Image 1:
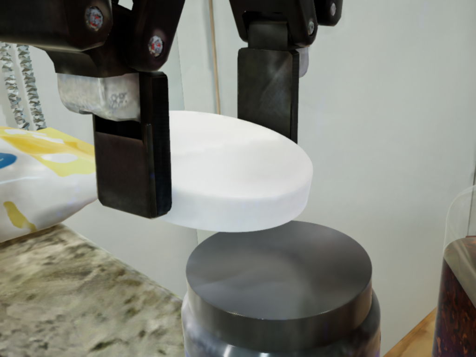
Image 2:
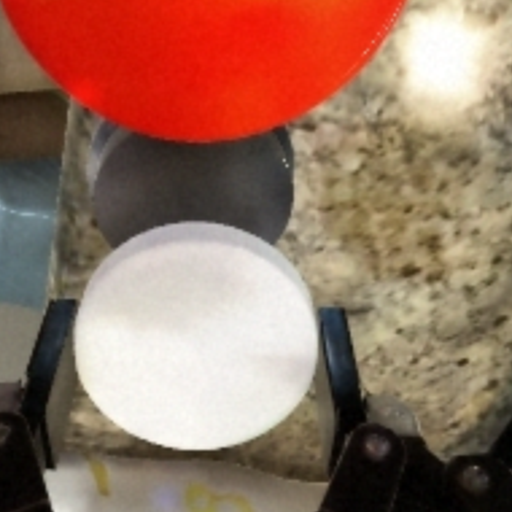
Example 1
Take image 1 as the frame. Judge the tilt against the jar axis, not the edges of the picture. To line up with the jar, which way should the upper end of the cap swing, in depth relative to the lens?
Away from the lens
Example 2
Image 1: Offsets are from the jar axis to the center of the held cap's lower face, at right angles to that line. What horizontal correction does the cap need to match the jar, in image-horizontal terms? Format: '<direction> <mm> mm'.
right 20.7 mm
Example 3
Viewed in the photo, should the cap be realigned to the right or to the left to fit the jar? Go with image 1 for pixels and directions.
Right
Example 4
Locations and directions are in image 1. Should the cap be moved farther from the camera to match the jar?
No
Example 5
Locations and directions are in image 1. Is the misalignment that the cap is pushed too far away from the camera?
Yes
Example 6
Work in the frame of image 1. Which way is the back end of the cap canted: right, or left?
It's canted right.
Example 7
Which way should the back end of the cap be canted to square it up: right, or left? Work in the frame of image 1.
It should be canted left.
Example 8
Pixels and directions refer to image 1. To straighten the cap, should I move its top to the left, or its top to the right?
Top to the left
